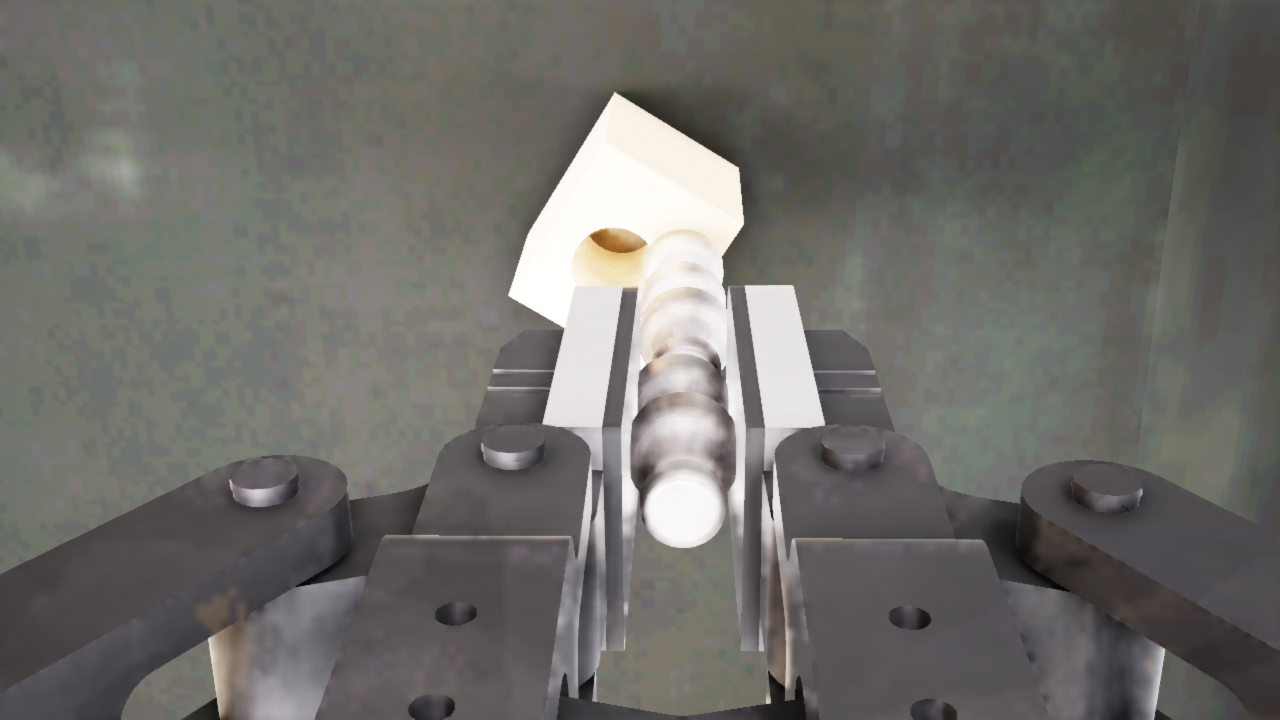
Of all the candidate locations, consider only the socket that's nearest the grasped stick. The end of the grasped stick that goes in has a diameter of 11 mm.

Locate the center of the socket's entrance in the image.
[614, 268]
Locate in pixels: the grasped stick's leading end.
[683, 266]
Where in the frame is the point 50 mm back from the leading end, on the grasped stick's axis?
[682, 396]
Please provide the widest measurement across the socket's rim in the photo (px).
85 px
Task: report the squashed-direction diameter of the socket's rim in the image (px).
80 px
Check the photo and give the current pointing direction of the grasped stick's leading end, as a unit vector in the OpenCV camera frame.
[0.03, -0.33, 0.94]
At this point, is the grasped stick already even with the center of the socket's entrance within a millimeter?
yes
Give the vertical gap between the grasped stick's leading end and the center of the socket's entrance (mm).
0 mm
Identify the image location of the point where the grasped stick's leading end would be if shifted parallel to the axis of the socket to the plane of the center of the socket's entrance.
[683, 265]
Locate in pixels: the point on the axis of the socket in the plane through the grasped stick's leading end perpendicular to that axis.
[613, 269]
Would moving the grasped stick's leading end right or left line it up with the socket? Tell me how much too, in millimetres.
left, 9 mm
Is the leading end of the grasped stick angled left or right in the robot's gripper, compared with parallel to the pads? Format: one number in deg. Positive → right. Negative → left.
0.0
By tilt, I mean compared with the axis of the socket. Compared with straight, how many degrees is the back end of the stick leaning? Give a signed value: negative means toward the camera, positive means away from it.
-4.2°
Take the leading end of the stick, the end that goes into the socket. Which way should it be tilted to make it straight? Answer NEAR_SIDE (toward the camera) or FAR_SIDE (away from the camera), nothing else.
NEAR_SIDE
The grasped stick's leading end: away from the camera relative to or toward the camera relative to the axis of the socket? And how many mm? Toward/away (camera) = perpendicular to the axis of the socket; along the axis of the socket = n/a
toward, 1 mm
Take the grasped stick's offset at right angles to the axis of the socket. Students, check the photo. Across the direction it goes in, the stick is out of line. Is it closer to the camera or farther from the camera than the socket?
Closer
